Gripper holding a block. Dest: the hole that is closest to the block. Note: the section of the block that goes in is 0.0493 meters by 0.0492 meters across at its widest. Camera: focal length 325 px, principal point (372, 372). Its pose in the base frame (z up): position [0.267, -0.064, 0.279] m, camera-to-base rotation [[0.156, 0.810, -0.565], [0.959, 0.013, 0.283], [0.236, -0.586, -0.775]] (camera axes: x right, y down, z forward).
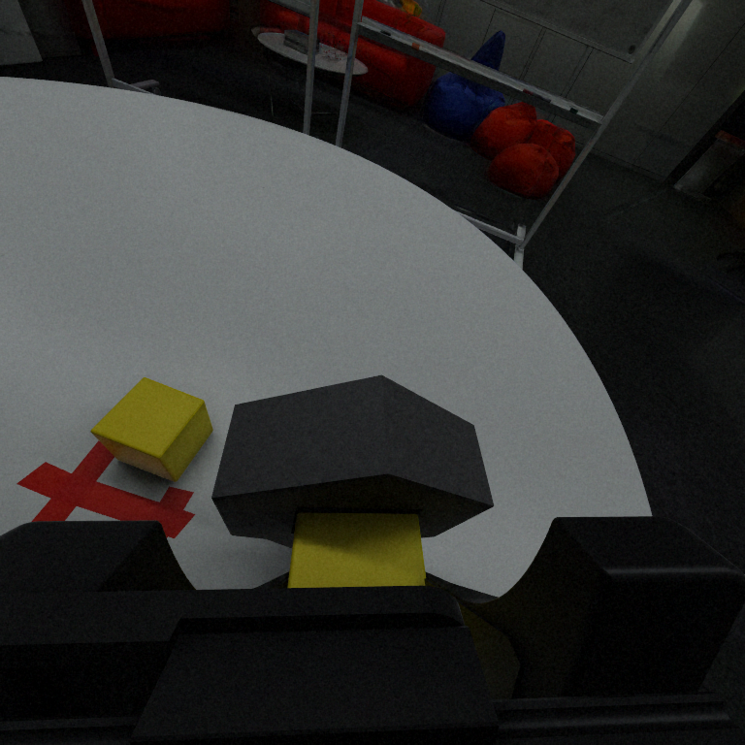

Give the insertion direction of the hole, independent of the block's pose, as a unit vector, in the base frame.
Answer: [-0.99, 0.12, 0.00]
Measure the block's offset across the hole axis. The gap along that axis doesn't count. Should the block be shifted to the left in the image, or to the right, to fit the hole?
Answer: It should be shifted to the left.
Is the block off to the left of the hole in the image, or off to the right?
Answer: It's off to the right.
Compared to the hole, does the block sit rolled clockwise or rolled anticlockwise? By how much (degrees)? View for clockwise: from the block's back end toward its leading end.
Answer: Anticlockwise, 5°
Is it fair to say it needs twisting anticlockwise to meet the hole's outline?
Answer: No
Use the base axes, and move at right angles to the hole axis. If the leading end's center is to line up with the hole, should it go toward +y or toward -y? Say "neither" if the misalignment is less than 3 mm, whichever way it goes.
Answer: neither
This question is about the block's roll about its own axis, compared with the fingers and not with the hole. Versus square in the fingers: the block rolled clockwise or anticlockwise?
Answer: Clockwise
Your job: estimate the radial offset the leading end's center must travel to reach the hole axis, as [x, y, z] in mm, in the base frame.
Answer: [-0.1, -0.9, 0.4]
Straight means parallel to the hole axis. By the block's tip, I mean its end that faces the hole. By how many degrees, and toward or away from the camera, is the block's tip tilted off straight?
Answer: 8 degrees, away from the camera.
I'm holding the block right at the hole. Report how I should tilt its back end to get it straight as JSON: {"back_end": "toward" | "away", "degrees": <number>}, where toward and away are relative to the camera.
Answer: {"back_end": "away", "degrees": 8}
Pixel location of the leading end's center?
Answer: (352, 532)
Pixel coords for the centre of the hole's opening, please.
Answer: (350, 522)
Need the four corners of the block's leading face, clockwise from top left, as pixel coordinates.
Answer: (296, 510), (418, 512), (394, 550), (297, 549)
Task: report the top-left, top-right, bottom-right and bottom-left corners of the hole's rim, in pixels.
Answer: (296, 506), (423, 509), (389, 534), (291, 533)
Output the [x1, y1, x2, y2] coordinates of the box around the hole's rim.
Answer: [291, 506, 423, 534]
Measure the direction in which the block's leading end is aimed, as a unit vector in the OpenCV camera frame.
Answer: [-0.04, -0.71, 0.70]
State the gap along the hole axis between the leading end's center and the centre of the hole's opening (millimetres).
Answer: 4 mm
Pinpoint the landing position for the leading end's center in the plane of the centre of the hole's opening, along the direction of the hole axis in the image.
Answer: (352, 523)
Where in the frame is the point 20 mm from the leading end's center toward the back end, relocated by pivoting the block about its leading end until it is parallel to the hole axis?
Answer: (352, 585)
